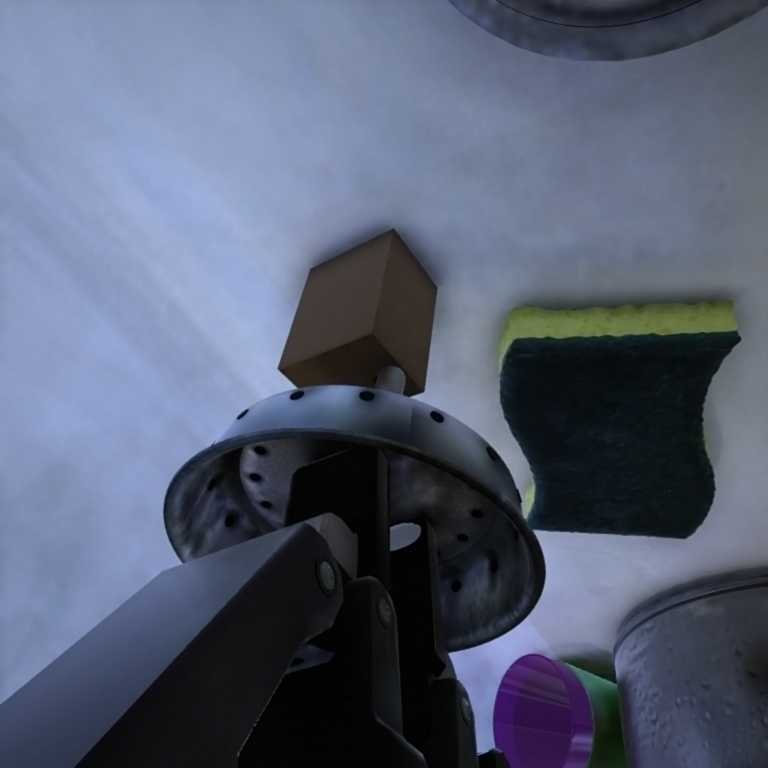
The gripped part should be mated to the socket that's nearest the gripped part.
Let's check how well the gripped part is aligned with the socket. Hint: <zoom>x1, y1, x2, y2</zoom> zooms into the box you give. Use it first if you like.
<zoom>310, 310, 480, 480</zoom>
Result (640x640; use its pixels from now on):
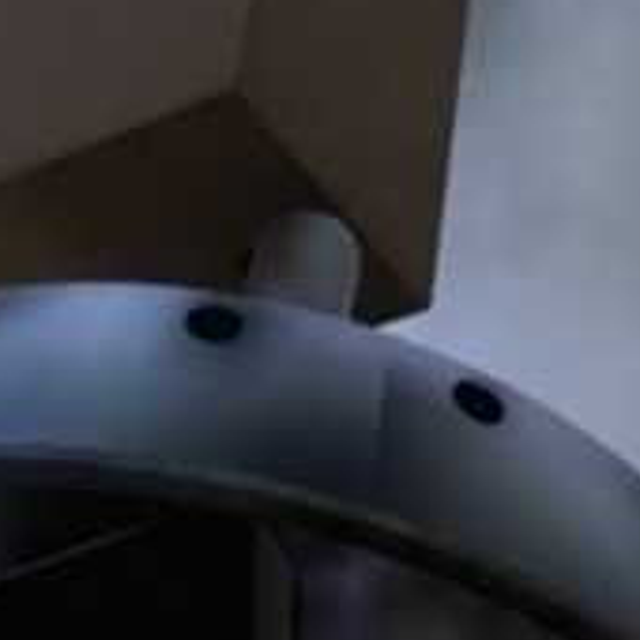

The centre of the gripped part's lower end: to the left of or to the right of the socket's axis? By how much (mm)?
right, 1.1 mm

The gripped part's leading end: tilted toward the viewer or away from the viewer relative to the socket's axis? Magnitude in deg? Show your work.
If it were straight, the gripped part would be seen about 48° from end-on
It's seen about 42° from end-on
Its tail end leans 48 - 42 = 6° toward the viewer, so its leading end points away from the viewer
Answer: away, 6°

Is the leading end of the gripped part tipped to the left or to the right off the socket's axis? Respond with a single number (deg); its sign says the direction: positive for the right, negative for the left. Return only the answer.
2

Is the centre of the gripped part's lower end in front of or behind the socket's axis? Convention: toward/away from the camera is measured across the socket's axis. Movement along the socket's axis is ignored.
in front

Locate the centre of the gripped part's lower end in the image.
(310, 242)

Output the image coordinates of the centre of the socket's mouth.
(288, 280)

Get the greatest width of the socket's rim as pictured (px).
114 px

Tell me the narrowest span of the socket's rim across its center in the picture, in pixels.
75 px

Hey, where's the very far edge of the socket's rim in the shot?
(282, 317)

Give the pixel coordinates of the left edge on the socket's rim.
(232, 270)

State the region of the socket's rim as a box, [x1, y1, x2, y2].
[232, 241, 345, 318]

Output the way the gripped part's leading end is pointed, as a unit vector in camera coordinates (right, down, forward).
[0.16, -0.67, 0.73]

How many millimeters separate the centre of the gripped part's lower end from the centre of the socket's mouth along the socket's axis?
3.2 mm

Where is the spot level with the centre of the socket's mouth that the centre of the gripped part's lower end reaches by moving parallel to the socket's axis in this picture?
(316, 211)

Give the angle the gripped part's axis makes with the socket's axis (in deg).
6°
